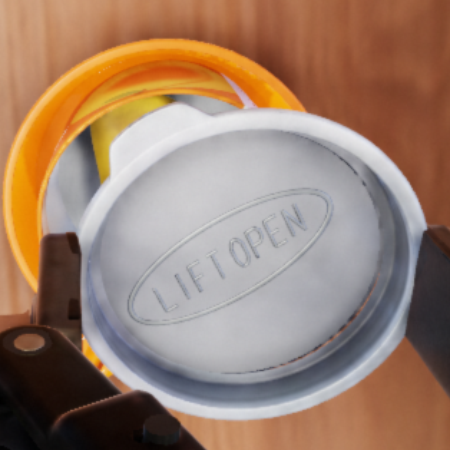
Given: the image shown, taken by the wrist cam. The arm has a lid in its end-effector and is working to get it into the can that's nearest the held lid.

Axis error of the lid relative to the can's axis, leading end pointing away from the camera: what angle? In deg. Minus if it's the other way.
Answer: -11
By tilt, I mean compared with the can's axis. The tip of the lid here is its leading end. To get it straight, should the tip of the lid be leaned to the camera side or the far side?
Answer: Lean it 11° to the far side.
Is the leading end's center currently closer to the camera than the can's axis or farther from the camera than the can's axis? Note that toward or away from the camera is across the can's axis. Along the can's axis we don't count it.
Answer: Closer
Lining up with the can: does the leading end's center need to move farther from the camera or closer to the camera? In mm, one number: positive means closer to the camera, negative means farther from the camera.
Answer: -1.3
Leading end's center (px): (239, 255)
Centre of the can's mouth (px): (172, 222)
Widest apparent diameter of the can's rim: 264 px
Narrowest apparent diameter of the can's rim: 248 px
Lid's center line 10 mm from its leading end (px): (249, 282)
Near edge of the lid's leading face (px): (206, 115)
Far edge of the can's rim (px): (204, 340)
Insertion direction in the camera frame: [0.05, -0.24, 0.97]
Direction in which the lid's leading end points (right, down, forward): [-0.01, -0.40, 0.92]
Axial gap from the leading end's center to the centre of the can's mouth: 34.8 mm
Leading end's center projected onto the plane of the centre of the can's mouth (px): (221, 204)
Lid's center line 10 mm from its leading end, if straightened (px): (246, 273)
